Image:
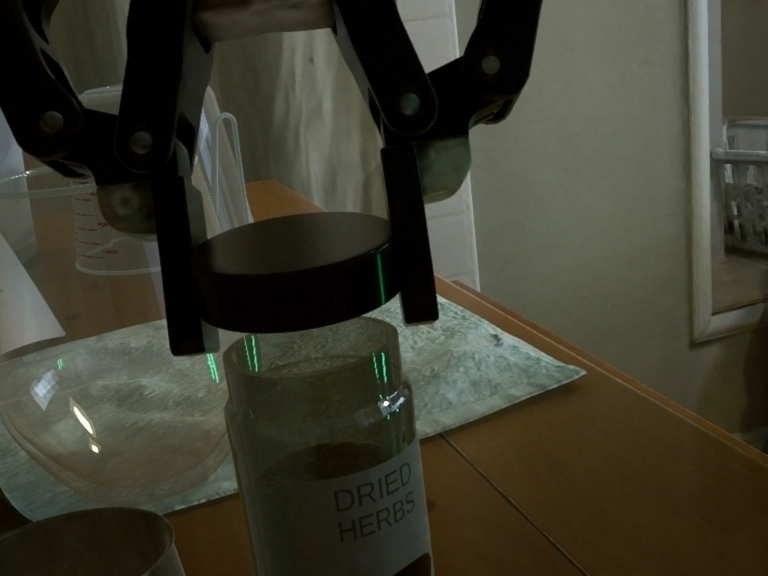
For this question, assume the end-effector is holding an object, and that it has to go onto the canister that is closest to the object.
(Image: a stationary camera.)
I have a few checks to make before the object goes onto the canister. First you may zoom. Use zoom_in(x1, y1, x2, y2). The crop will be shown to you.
zoom_in(120, 100, 470, 450)
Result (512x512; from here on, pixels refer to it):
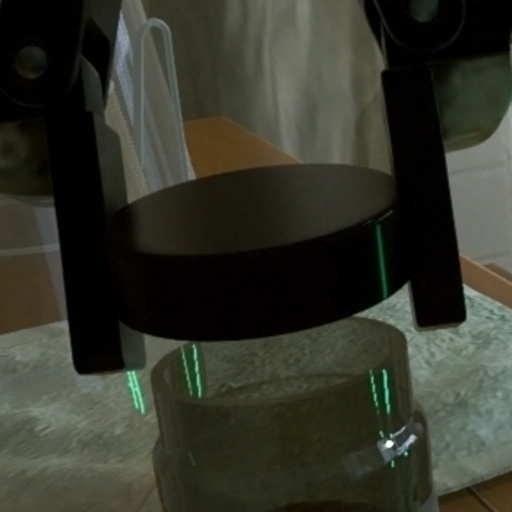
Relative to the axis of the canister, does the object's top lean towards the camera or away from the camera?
towards
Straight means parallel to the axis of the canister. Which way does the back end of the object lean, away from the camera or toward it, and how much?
Toward the camera, 3 degrees.
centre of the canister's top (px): (279, 356)
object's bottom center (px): (265, 283)
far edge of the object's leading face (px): (258, 239)
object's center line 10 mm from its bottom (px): (255, 218)
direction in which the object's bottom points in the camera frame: [0.12, 0.94, 0.33]
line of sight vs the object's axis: 71 degrees
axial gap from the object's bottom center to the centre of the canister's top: 12 mm
